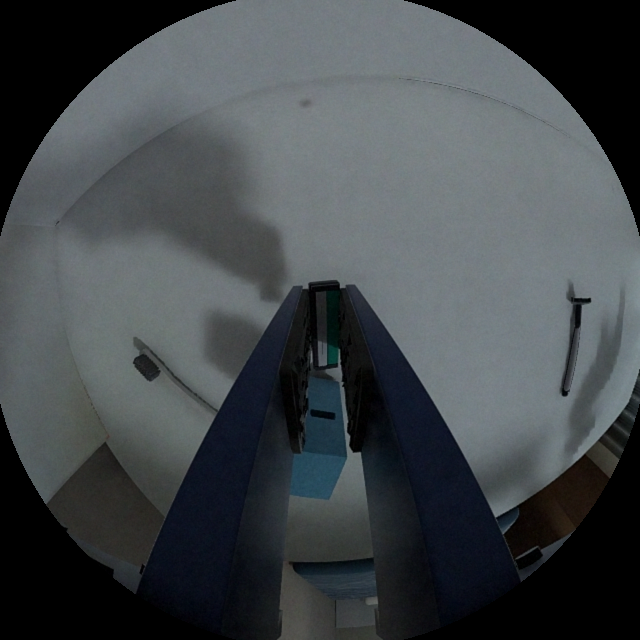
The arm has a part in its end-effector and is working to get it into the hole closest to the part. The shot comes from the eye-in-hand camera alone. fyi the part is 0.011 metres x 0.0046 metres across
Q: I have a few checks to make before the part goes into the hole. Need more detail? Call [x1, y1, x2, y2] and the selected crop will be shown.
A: [210, 270, 390, 450]
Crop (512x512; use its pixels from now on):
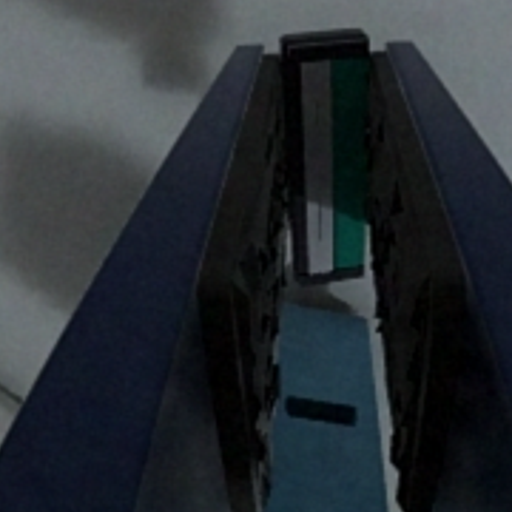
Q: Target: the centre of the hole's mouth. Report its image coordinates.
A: (321,411)
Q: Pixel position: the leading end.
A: (328,274)
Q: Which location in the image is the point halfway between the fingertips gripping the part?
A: (326,140)
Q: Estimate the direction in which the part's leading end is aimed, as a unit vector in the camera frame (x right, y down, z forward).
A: [0.03, 0.87, 0.49]
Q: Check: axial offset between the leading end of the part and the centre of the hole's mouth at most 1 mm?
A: no
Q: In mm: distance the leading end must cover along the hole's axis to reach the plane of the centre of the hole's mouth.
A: 24.4 mm
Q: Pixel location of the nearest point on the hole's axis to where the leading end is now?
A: (352,284)
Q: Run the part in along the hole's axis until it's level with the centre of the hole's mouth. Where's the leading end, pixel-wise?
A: (300,401)
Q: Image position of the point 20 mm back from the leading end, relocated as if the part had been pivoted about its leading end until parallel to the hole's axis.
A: (355,149)
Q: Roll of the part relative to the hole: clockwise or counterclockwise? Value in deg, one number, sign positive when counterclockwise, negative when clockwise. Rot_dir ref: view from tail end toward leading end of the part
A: 14
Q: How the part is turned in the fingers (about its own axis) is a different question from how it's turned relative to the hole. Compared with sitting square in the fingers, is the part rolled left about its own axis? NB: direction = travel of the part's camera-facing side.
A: no
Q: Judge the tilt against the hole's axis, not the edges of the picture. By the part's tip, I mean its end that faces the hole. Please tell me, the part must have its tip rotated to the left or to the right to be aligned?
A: To the left.
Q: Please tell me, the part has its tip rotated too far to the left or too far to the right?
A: Too far to the right.
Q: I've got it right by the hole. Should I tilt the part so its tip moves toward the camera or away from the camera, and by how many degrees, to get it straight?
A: Tip toward the camera, 18°
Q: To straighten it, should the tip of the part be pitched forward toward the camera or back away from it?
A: The tip should be pitched forward toward the camera.
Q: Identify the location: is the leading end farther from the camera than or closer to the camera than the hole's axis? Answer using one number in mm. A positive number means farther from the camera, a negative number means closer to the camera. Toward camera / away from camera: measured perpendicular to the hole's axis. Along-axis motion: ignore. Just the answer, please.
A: 1.4
